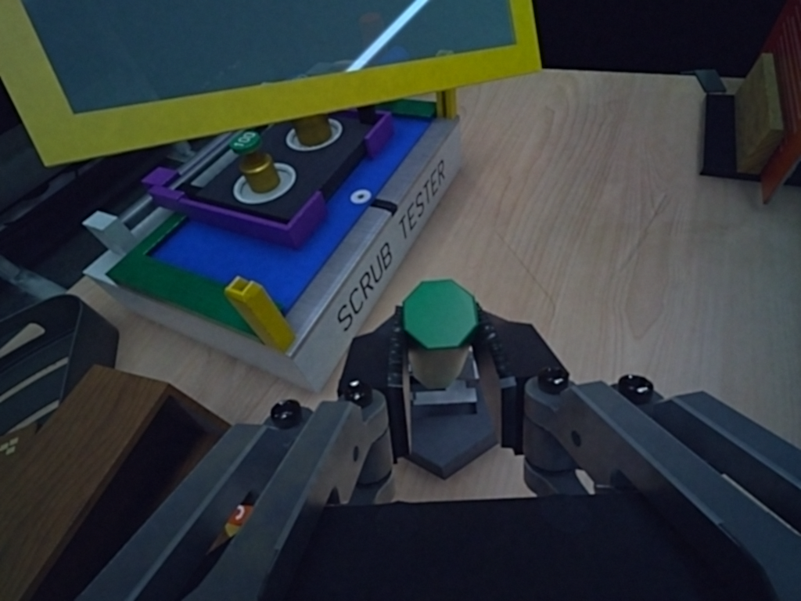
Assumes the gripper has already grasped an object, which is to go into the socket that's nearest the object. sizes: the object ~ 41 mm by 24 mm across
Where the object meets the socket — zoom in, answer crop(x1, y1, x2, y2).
crop(260, 40, 640, 420)
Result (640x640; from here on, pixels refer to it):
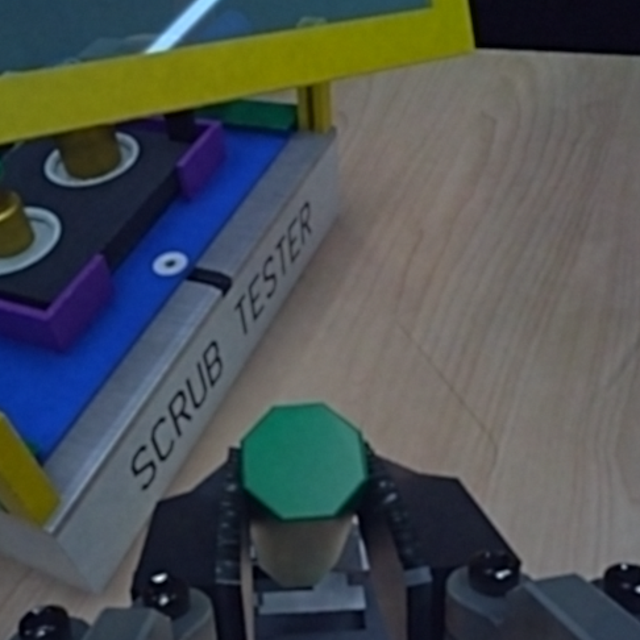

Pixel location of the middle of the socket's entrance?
[298, 596]

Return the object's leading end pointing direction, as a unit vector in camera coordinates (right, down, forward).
[0.07, 0.36, 0.93]

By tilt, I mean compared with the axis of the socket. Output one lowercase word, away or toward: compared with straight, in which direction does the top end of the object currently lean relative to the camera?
toward

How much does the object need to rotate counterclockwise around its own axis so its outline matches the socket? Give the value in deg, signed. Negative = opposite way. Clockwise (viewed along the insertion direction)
-1

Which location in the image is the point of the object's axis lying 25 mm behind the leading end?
[297, 561]

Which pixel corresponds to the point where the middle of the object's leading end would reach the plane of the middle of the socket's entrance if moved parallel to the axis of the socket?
[300, 597]

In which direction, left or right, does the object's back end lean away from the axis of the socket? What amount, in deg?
Right, 2 deg

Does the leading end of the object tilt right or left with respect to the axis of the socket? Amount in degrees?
Left, 2 deg

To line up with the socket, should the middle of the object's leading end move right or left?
Left

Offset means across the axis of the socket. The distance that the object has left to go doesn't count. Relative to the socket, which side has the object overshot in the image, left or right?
Right

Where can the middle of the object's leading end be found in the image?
[296, 575]
